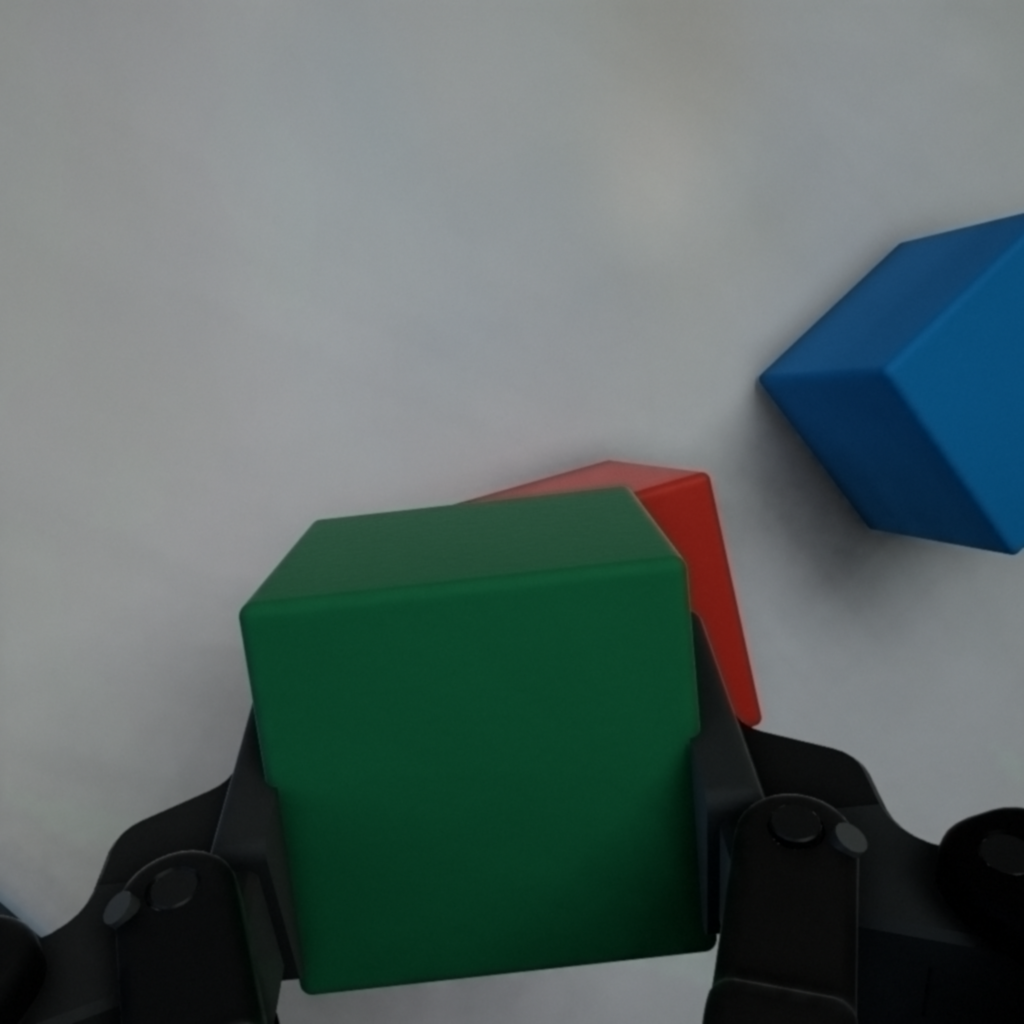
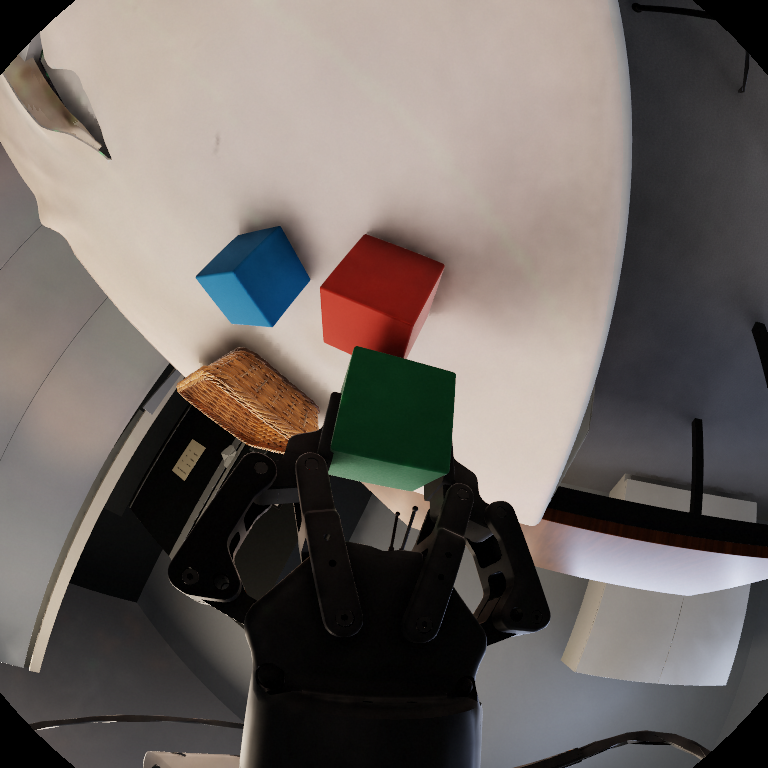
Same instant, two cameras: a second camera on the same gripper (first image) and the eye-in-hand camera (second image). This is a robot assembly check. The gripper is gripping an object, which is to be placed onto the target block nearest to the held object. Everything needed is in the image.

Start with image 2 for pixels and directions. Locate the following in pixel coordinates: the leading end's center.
(393, 381)
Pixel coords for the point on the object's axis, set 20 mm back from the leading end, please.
(388, 416)
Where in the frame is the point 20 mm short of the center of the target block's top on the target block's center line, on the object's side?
(343, 364)
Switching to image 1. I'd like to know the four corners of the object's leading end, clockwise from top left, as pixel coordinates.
(310, 518), (630, 483), (656, 773), (354, 806)
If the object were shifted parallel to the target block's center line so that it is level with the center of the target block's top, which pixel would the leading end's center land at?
(470, 634)
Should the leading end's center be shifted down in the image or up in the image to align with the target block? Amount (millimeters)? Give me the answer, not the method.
3 mm down
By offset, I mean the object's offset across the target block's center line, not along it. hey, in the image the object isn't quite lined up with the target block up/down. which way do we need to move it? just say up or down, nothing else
down
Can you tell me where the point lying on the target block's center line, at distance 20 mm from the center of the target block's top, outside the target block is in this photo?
(663, 667)
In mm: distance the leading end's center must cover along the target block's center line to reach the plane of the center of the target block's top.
12 mm
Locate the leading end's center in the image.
(488, 649)
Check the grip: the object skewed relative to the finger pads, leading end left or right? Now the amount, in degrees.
0.3° left
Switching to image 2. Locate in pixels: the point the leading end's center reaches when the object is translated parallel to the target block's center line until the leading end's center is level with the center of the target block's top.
(402, 364)
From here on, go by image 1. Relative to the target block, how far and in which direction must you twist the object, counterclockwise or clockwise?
Twist it 7.2° counterclockwise.
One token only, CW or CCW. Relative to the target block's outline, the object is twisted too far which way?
CW
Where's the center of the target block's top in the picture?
(617, 640)
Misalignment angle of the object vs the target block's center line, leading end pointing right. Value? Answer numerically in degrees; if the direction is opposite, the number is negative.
14.8
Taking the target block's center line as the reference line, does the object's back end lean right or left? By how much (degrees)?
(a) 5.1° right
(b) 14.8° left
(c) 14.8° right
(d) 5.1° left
b
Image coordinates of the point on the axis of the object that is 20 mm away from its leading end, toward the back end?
(487, 694)
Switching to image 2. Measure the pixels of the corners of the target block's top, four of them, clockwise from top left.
(318, 286), (413, 326), (397, 377), (322, 343)
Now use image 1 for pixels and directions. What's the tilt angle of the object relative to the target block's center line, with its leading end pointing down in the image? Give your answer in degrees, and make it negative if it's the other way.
-5.4
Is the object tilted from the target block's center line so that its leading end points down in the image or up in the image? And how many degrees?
5.4° up
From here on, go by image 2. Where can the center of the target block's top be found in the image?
(361, 335)
